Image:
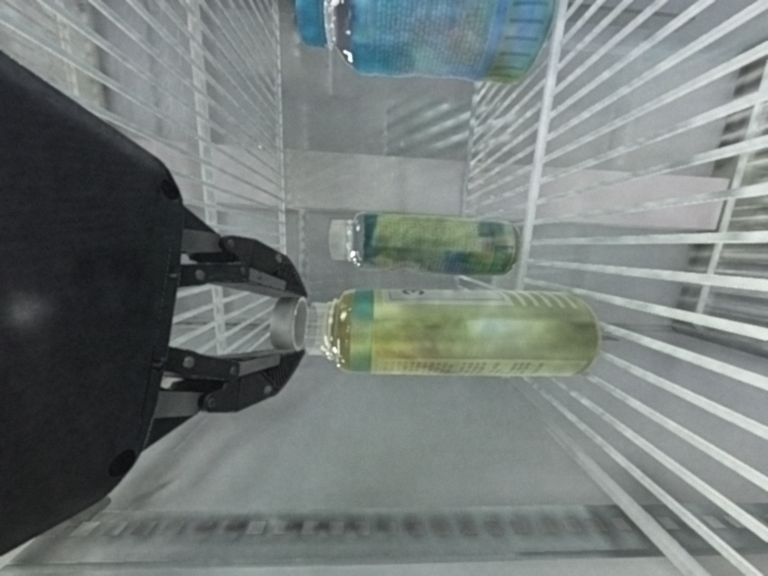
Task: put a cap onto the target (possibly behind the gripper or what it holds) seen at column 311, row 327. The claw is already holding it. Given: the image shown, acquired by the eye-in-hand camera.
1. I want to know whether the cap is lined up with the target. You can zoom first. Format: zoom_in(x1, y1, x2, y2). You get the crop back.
zoom_in(250, 290, 360, 400)
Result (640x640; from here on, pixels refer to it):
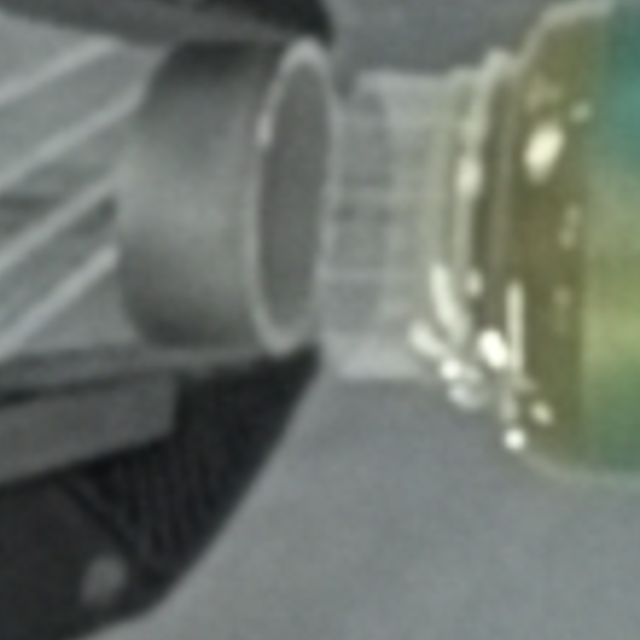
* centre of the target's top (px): [358, 220]
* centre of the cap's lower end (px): [299, 194]
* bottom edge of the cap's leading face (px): [285, 355]
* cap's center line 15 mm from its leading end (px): [178, 191]
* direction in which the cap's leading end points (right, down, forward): [1.00, 0.04, 0.08]
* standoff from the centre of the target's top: 12.7 mm
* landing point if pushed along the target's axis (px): [399, 197]
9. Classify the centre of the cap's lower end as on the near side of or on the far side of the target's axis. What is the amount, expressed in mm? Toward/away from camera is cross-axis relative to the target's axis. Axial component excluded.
Hard to tell from this view: probably between 18.0 mm to the far side and 30.0 mm to the far side. A closer look or another angle would help.
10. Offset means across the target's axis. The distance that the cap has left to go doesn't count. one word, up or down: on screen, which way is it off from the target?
up
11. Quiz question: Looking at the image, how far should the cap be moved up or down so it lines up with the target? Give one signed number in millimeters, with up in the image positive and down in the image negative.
-2.9 mm
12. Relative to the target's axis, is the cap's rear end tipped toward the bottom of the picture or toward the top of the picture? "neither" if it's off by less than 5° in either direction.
neither
